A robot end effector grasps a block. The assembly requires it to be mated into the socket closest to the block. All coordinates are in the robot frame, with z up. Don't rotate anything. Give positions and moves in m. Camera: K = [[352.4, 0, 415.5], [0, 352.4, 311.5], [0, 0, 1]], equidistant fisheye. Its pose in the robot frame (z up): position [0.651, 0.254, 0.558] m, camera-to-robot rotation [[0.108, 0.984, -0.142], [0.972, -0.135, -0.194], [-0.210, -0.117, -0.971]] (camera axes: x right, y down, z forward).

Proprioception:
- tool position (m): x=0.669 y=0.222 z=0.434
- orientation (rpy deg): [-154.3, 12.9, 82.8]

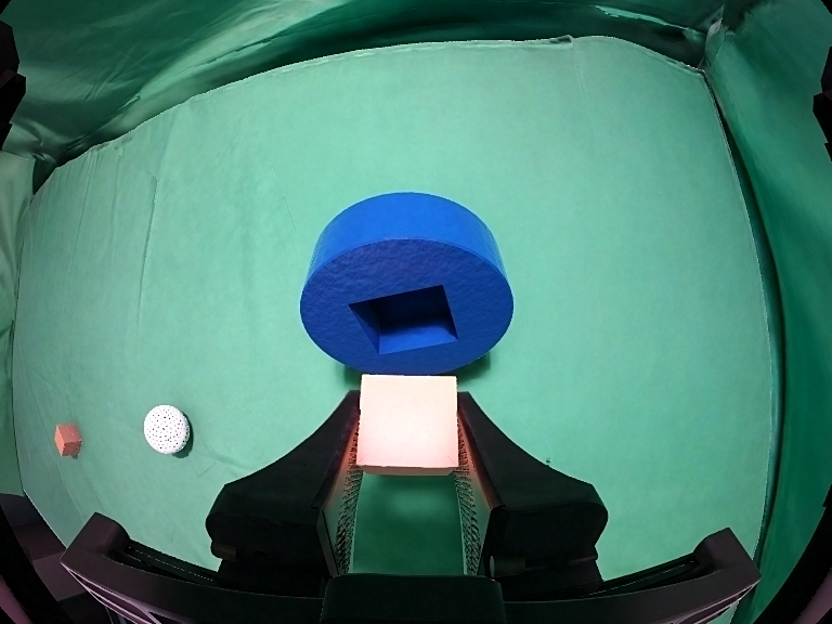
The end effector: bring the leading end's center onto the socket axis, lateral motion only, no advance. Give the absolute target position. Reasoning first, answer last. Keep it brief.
Now at x=0.669 y=0.222 z=0.434
Move by x=-0.002 y=0.001 z=0.003
x: 0.669 - 0.002 = 0.667
y: 0.222 + 0.001 = 0.223
z: 0.434 + 0.003 = 0.437
So: x=0.667 y=0.223 z=0.437
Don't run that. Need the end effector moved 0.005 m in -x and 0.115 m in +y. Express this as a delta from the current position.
x=-0.005 y=0.115 z=0.000
